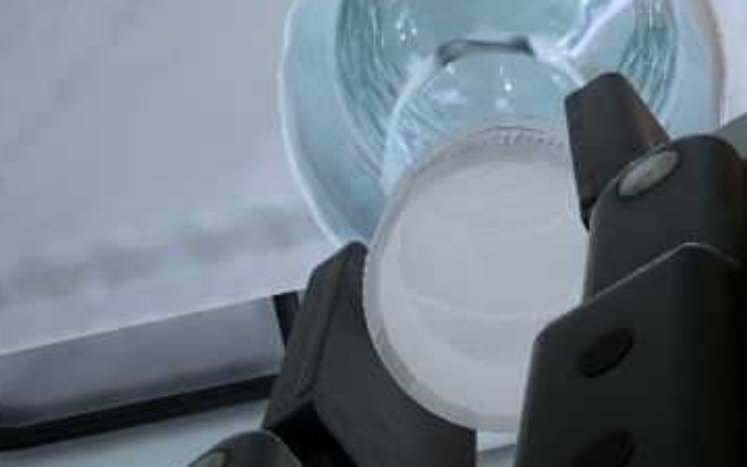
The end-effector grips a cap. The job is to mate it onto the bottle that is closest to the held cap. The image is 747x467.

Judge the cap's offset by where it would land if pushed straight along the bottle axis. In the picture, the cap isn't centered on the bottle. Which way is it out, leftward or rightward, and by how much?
Rightward, 1.9 mm
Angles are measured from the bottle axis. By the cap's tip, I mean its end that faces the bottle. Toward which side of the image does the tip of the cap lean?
Right
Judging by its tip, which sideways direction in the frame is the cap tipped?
Right
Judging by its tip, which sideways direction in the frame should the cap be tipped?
Left
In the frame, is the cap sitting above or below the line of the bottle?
Below
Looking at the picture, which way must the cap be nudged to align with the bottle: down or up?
Up
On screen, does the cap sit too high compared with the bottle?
No
